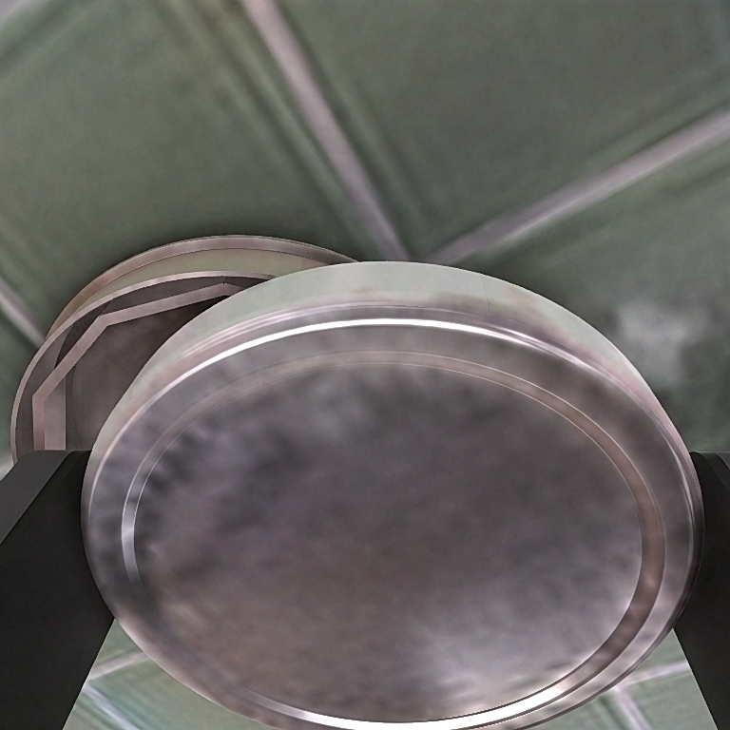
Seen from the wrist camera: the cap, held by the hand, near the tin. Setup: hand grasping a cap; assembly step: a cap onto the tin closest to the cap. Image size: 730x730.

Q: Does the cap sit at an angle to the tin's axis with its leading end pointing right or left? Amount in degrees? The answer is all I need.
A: right, 1°
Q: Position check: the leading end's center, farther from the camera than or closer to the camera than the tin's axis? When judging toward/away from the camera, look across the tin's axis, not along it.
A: closer
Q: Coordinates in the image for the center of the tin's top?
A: (252, 492)
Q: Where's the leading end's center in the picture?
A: (386, 522)
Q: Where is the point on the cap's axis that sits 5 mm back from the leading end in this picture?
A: (385, 553)
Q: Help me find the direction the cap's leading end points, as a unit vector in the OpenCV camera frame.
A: [0.05, -0.50, 0.86]
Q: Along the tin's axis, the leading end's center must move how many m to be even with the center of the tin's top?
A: 0.008 m
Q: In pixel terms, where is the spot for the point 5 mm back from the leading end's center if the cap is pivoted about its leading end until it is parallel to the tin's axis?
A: (385, 553)
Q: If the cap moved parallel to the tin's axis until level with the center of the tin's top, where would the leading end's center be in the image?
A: (386, 478)
